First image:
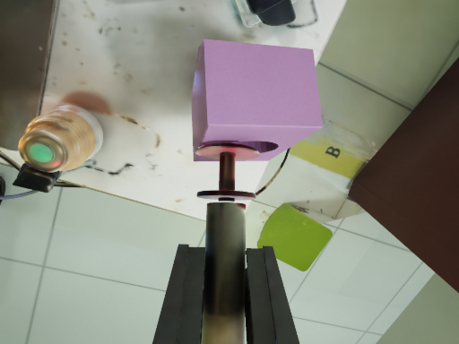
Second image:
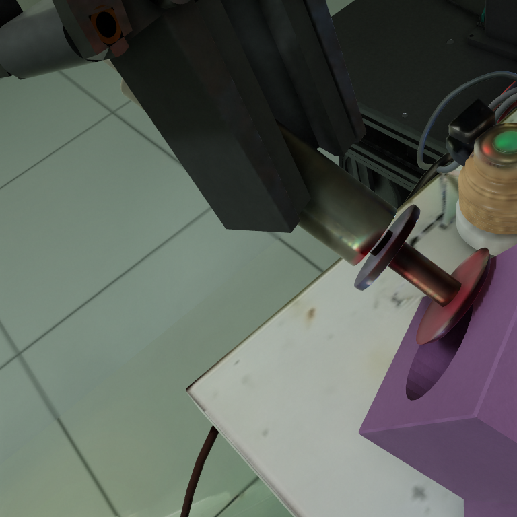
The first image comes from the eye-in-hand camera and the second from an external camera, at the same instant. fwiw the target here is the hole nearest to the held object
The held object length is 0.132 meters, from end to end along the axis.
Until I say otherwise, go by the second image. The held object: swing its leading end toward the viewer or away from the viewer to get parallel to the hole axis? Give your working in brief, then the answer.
If it were straight, the held object would be seen about 72° from end-on
It's seen about 74° from end-on
Its back end leans 74 - 72 = 2° away from the viewer, so its leading end points toward the viewer
Answer: Away
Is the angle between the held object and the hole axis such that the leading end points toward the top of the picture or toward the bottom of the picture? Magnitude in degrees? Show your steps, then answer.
Leading end at (458,300)
30 mm back along its center line: (370,234)
If it were straight, that would be at (365,241)
The difference has a component of 8.8 px toward the top of the picture
At about 3.68 px/mm, that's 8.8 / 3.68 = 2.4 mm
Its back end leans asin(2.4 / 30) = 5° that way, so its leading end points toward the bottom of the picture
Answer: Down, 5°
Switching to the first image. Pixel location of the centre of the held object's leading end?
(227,149)
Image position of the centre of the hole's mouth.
(247,148)
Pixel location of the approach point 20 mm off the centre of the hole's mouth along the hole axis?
(249,184)
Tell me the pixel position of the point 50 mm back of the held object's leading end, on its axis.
(225,248)
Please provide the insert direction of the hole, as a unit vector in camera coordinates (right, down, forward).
[-0.06, -0.98, 0.17]
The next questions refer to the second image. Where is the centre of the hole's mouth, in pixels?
(438,344)
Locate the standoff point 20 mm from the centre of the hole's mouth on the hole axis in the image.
(376,306)
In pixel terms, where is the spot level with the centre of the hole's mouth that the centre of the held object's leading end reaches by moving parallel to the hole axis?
(464,304)
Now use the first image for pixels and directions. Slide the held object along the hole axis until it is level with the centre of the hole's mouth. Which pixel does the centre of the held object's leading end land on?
(227,145)
